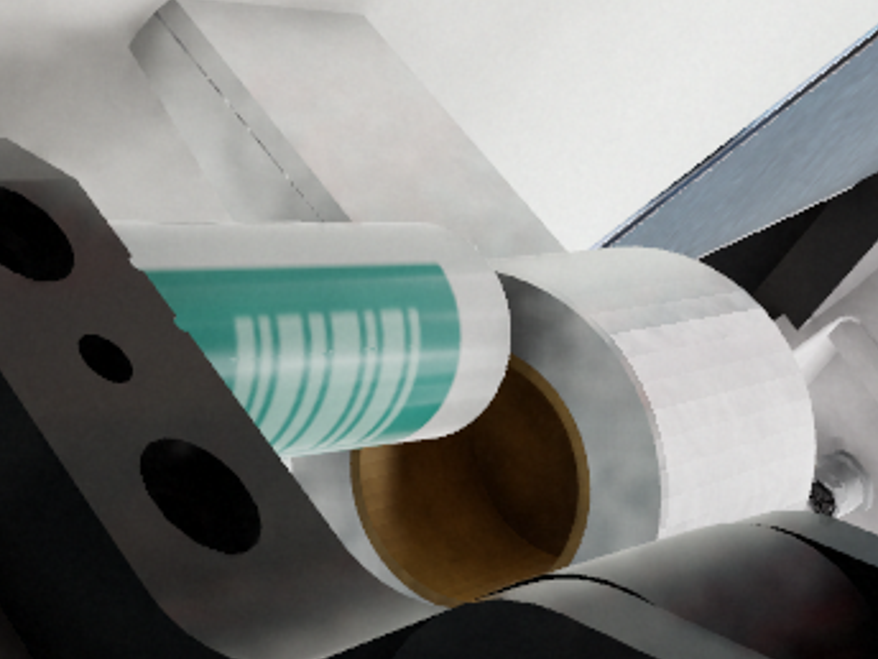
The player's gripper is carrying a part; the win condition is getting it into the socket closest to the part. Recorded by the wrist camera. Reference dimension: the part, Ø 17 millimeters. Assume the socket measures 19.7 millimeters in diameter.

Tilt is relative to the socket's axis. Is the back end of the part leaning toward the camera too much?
No

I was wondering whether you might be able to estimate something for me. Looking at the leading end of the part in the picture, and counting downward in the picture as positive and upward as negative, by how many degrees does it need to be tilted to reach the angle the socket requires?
-3°

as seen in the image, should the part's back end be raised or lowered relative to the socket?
it should be lowered.

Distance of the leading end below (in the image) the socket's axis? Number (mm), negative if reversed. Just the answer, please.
-12

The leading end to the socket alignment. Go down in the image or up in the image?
Down

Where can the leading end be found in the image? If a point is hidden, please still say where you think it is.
(421, 329)

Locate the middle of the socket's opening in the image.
(465, 476)

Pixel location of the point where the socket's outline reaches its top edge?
(439, 354)

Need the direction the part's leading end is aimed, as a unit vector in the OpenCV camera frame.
[0.62, 0.05, 0.79]

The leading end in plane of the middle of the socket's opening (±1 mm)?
No

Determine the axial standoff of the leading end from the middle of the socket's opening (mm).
3

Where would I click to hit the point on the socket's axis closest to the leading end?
(444, 482)

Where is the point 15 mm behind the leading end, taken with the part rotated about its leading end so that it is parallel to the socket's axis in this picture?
(319, 344)

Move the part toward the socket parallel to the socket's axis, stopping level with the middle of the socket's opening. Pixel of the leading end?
(442, 326)
